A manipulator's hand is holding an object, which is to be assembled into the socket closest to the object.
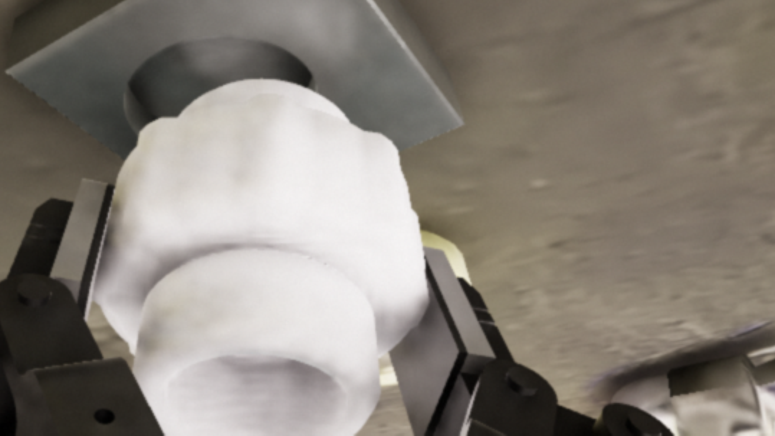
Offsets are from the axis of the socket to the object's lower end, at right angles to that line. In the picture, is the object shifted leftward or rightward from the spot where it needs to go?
It's shifted rightward.
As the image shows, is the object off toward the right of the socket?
Yes
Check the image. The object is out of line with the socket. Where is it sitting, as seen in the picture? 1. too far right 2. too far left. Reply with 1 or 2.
1
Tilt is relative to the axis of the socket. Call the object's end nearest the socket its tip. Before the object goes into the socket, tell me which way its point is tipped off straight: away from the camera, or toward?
Away
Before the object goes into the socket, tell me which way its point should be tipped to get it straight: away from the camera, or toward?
Toward
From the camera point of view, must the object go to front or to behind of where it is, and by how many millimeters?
To front, 5.2 mm
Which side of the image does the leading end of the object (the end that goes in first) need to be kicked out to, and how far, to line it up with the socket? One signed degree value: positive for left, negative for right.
5°
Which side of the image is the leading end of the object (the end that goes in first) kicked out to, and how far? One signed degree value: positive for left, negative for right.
-5°
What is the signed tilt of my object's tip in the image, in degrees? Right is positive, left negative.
5°
